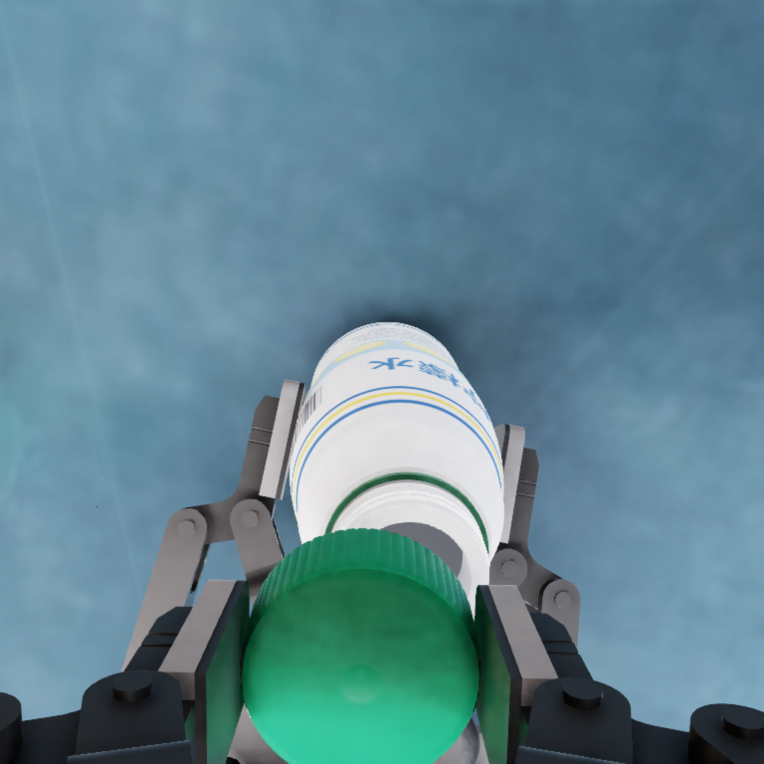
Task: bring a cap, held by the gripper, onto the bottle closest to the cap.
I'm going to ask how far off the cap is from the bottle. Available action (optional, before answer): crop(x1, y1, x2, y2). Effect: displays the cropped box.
crop(170, 324, 610, 764)
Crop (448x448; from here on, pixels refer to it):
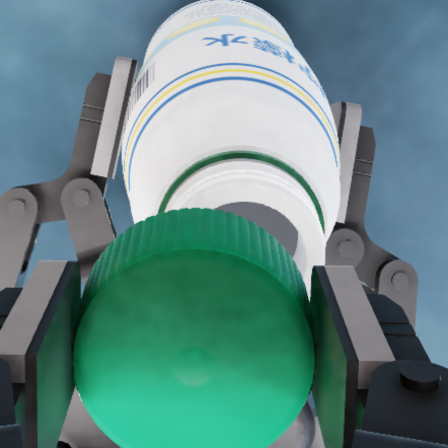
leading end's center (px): (195, 314)
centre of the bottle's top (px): (243, 261)
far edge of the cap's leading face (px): (201, 416)
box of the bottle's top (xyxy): [160, 182, 325, 337]
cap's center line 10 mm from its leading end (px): (194, 342)
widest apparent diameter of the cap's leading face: 227 px
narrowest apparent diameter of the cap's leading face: 209 px
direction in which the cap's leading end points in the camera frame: [-0.01, -0.19, 0.98]
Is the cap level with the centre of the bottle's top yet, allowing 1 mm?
no
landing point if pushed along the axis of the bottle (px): (195, 268)
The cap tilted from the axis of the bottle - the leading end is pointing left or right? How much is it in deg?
0 degrees
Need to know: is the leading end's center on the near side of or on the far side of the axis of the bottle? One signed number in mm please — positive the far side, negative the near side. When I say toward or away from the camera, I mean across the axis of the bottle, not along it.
0.9
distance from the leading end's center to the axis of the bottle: 9.9 mm
